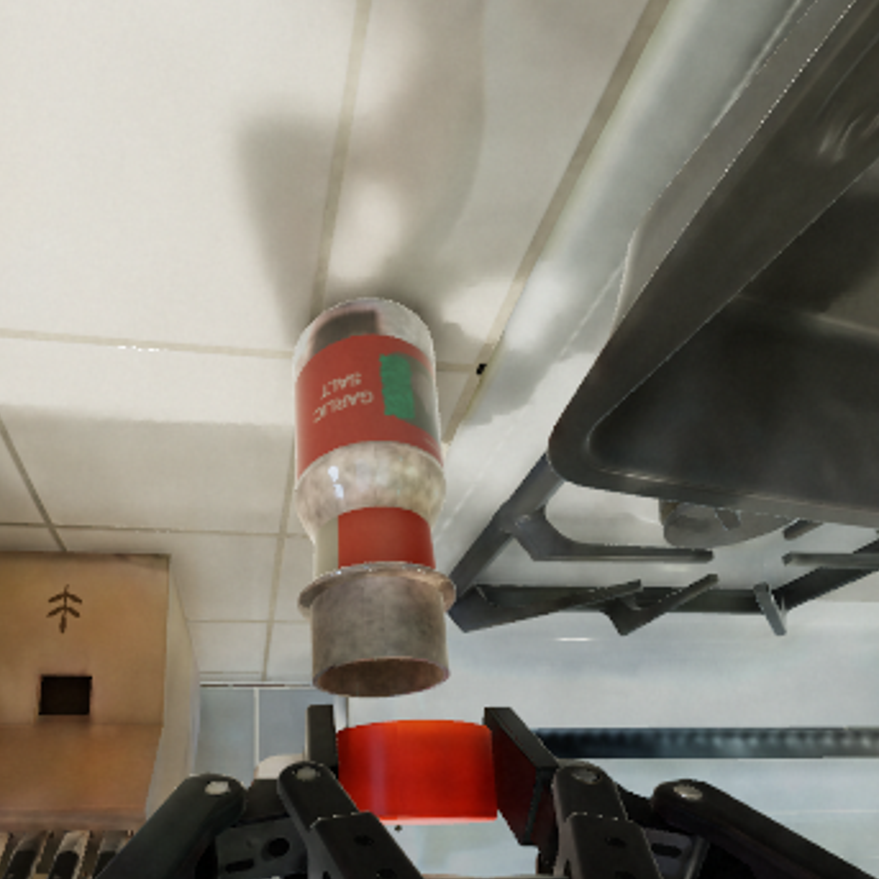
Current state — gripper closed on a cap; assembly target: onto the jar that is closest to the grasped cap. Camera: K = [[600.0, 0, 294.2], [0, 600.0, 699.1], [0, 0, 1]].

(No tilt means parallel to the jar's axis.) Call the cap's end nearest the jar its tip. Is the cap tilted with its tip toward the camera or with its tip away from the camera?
It's tilted 2° with its tip toward the camera.

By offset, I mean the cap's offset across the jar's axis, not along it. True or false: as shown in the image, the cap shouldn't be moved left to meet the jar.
False
